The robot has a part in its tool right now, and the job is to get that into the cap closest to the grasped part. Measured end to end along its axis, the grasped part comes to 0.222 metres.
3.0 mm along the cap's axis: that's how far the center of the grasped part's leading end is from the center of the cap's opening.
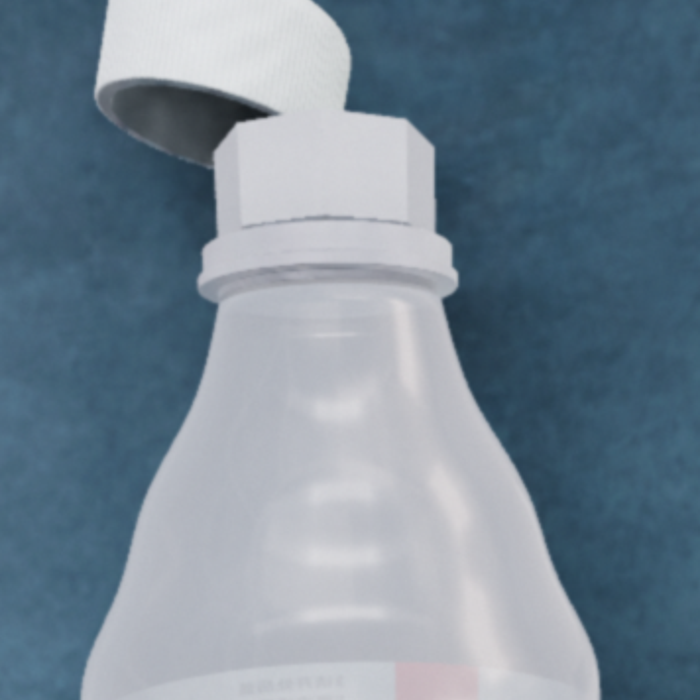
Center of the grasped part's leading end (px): (324, 148)
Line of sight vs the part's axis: 73°
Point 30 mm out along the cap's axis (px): (180, 366)
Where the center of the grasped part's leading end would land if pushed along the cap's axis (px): (328, 122)
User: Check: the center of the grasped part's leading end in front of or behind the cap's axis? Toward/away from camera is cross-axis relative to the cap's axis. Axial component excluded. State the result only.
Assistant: In front
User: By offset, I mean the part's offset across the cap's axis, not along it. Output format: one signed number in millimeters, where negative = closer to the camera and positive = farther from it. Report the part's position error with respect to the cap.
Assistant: -15
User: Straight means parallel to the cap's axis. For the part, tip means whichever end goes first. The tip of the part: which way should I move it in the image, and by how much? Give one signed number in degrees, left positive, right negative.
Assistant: -13°
